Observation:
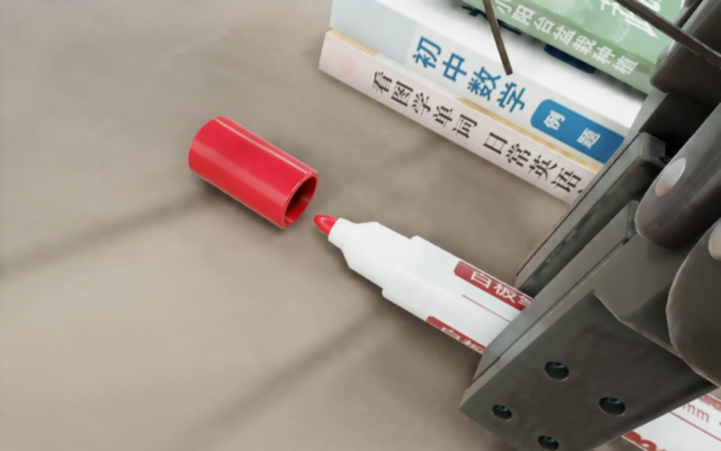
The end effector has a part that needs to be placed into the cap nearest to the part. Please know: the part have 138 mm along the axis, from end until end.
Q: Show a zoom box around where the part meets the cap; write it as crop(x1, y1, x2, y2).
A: crop(240, 90, 440, 290)
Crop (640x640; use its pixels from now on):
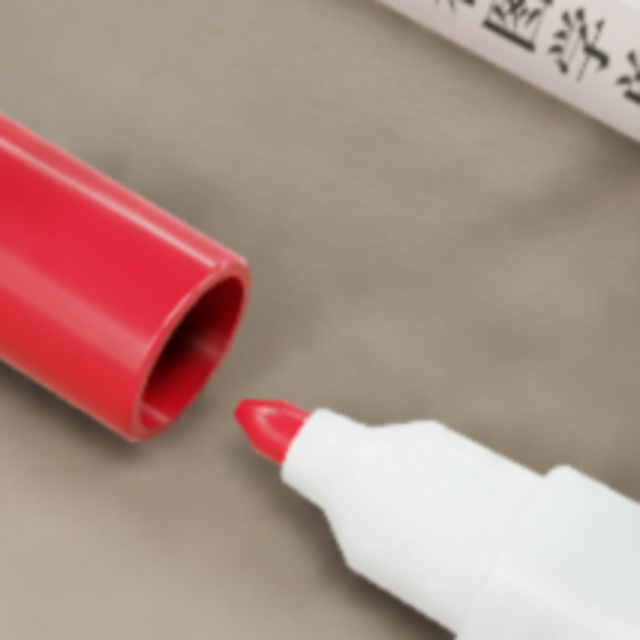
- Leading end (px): [239, 408]
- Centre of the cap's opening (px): [192, 353]
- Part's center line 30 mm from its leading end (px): [577, 599]
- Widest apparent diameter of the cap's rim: 176 px
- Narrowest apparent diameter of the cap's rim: 54 px
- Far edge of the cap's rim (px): [214, 367]
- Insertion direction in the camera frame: [-0.84, -0.51, 0.17]
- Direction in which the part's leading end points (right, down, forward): [-0.85, -0.47, 0.22]
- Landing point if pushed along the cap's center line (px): [185, 374]
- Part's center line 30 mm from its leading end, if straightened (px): [569, 613]

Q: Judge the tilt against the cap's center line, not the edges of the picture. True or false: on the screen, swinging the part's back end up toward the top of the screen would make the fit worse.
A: True

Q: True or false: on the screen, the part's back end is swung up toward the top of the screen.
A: True

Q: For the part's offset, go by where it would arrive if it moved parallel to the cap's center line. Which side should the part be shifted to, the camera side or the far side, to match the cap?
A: The camera side, 1 mm.

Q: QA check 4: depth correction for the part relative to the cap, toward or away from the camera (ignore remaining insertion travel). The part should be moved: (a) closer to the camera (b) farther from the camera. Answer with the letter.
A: a

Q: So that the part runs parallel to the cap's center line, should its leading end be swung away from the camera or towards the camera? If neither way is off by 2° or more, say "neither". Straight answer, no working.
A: Towards

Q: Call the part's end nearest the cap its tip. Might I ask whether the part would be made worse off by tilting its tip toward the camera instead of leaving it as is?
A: No

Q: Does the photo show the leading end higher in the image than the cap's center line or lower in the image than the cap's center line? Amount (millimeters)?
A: Lower, 2 mm

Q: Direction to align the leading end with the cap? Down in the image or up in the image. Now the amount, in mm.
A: Up, 2 mm
